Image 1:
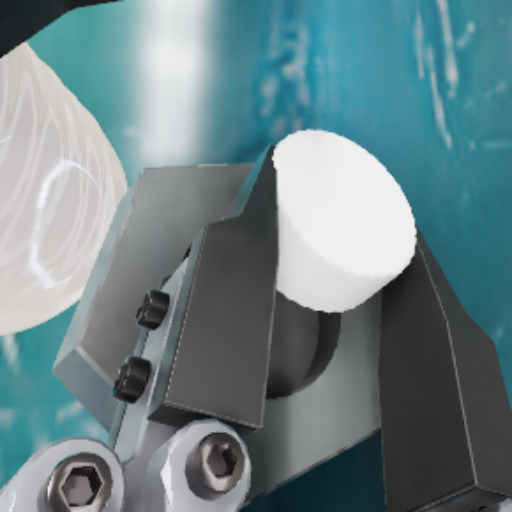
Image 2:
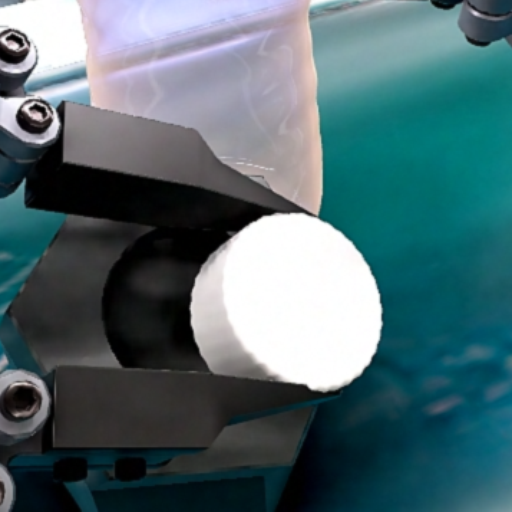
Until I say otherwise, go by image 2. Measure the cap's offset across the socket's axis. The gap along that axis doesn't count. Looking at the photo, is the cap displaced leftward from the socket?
No
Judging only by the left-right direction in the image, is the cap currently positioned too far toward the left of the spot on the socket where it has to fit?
No
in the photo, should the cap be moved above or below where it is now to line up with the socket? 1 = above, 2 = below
1
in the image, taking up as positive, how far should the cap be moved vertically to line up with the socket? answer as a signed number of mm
+2.5 mm
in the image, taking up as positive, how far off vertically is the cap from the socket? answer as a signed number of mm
-2.5 mm
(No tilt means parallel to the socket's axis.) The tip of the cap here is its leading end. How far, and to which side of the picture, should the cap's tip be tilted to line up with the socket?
8° to the right
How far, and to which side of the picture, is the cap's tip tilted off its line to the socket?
8° to the left
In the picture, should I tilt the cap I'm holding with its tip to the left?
No
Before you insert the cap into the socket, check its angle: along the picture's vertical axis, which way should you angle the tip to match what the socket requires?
Up
